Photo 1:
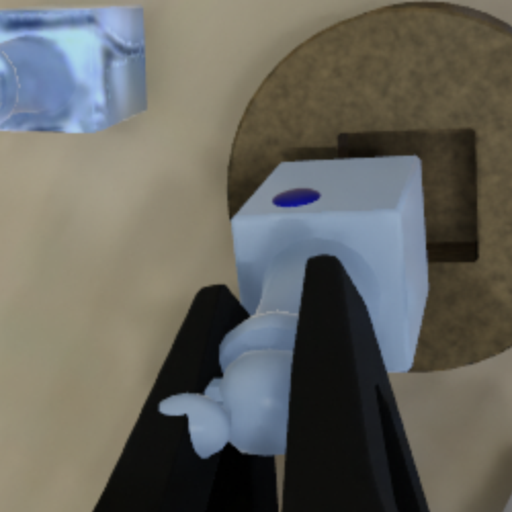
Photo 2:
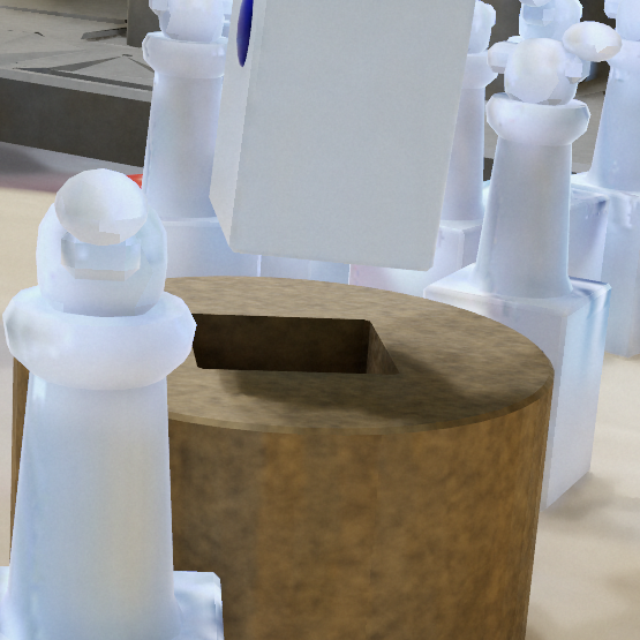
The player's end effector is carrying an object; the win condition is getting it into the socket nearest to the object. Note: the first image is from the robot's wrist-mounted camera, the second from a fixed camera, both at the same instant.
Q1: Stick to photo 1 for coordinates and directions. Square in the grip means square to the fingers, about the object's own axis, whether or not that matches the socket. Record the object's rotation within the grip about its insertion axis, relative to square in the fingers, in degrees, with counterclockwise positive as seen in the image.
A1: -8°
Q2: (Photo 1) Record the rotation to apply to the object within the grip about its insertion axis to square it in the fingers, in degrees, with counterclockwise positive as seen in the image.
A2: +8°
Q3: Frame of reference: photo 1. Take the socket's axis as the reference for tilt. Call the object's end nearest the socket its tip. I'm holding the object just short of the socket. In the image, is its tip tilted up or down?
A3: Up
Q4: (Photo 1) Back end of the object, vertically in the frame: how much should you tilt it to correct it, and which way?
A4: 4°, up
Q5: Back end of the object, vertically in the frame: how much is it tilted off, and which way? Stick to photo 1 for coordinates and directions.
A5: 4°, down
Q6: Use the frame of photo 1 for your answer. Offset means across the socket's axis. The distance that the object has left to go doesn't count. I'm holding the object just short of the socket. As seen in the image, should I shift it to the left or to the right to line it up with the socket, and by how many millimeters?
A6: To the right, 8.0 mm
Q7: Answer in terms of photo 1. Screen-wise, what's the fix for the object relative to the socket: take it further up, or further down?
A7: Take it further up on the screen.
